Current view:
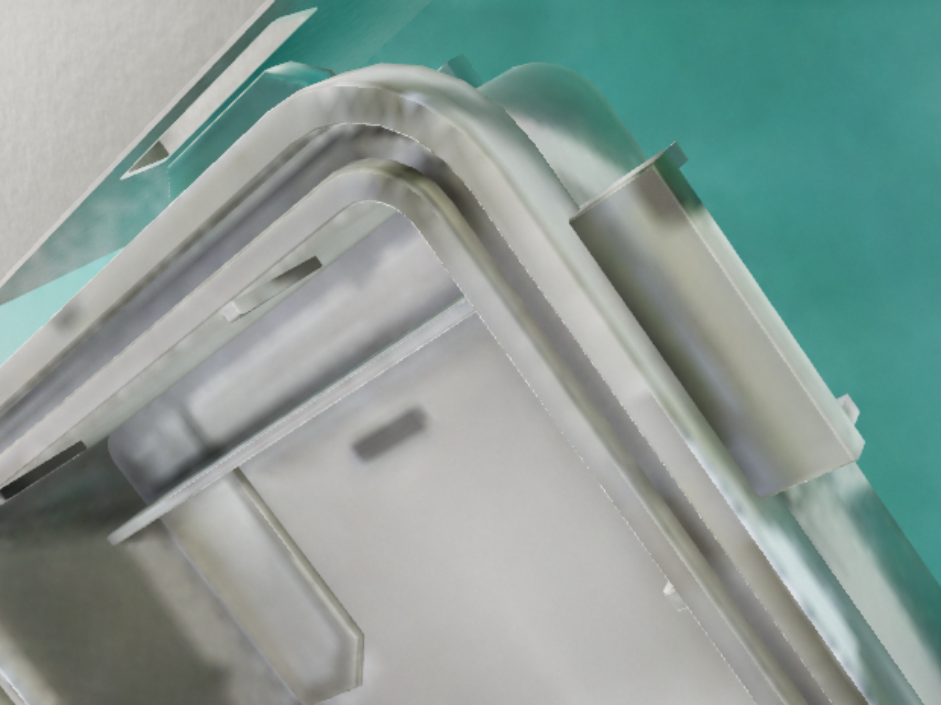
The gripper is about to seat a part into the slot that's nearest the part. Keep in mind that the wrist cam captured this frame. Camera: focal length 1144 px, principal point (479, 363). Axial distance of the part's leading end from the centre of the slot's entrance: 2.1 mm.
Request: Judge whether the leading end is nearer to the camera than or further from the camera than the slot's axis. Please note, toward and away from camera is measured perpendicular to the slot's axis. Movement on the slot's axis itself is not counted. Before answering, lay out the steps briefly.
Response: Leading end at (227, 115), slot at (213, 98)
Gap along the axis ≈ 2.1 mm
Pushed straight in, it lands at (216, 100)
Its miss has a component of 3.7 px further from the camera
Scale that way ≈ 1.88 px/mm
Offset = 3.7 / 1.88 = 2.0 mm
Answer: Further

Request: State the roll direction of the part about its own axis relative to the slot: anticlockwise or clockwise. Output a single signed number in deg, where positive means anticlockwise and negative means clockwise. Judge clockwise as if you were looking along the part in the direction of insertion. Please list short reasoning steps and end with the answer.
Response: Across its leading end, its midline runs from (174, 167) to (286, 57)
Matched to the slot, that would run from (174, 167) to (285, 57)
So it's rolled about 0°
Answer: 0

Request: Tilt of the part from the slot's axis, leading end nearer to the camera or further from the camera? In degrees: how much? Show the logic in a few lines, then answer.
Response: Leading end at (227, 115)
50 mm back along its center line: (470, 449)
If it were straight, that would be at (468, 451)
The difference has a component of 0.3 px further from the camera
At about 1.24 px/mm, that's 0.3 / 1.24 = 0.2 mm
Its tail end leans asin(0.2 / 50) = 0° that way
Answer: 0 deg

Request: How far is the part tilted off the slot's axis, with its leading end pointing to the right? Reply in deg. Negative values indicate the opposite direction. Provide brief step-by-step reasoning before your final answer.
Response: Leading end at (227, 115)
50 mm back along its center line: (470, 449)
If it were straight, that would be at (468, 451)
The difference has a component of 2.1 px to the right
At about 8.08 px/mm, that's 2.1 / 8.08 = 0.3 mm
Its tail end leans asin(0.3 / 50) = 0° that way
Answer: 0

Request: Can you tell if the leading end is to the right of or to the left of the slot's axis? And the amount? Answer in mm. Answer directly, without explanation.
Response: Right, 0.1 mm

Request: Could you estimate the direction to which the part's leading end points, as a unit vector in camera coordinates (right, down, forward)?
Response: [-0.58, -0.81, -0.10]
